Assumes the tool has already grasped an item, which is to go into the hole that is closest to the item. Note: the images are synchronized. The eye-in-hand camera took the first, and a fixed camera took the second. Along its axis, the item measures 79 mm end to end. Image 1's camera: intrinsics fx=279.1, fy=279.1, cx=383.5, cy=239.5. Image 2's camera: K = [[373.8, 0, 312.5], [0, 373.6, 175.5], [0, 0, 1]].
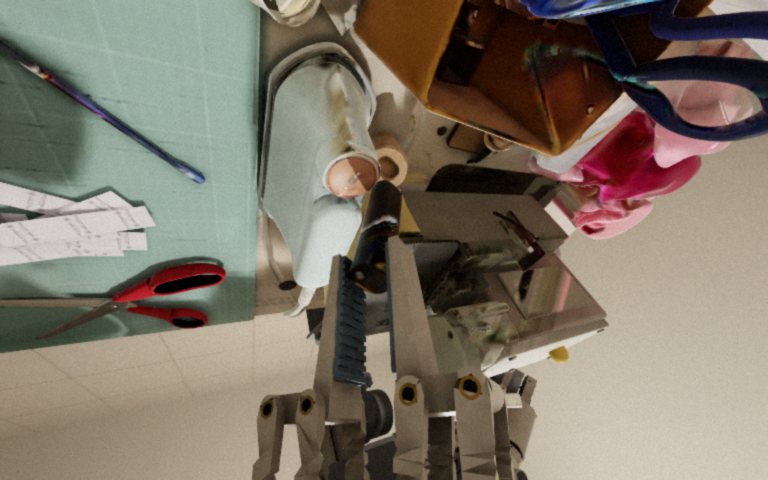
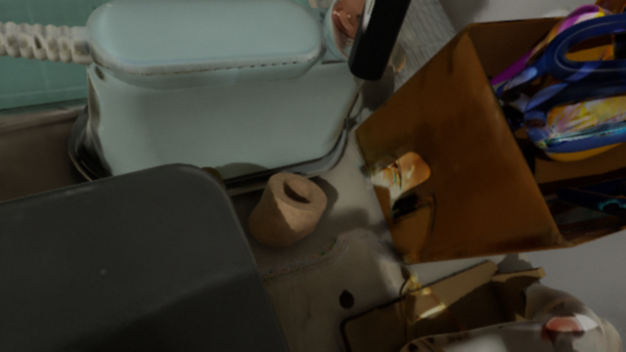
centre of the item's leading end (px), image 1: (387, 193)
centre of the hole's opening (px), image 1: (386, 168)
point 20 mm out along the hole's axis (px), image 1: (385, 172)
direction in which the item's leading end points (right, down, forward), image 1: [0.10, -0.64, 0.76]
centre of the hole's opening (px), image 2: (298, 190)
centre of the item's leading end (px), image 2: (364, 70)
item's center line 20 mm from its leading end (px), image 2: (377, 30)
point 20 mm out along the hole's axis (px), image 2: (310, 163)
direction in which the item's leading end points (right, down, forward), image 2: [-0.20, 0.72, 0.66]
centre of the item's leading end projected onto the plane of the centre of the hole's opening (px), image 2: (305, 198)
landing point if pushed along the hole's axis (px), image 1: (394, 170)
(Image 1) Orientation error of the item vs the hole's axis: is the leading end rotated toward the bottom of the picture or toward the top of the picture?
up
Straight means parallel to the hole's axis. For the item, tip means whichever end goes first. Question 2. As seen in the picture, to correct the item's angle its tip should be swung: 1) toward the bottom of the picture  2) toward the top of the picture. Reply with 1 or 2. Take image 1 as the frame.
1
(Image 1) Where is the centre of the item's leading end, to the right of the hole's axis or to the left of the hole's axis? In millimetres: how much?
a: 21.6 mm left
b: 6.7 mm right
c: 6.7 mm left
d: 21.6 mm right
b
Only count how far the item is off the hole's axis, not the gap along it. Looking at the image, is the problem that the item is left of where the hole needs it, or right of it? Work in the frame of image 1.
It's right of it.
